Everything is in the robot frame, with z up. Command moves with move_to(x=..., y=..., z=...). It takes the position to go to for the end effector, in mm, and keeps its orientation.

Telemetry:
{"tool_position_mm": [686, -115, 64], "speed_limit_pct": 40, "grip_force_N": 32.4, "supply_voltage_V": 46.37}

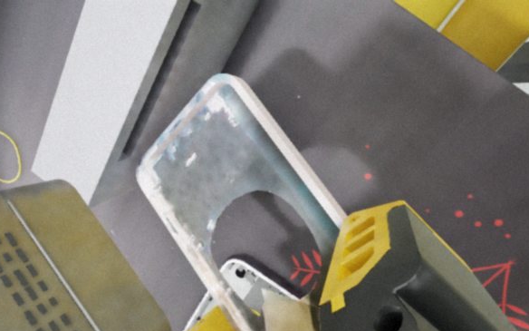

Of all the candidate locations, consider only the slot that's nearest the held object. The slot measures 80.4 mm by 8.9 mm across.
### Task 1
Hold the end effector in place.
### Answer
move_to(x=686, y=-115, z=64)
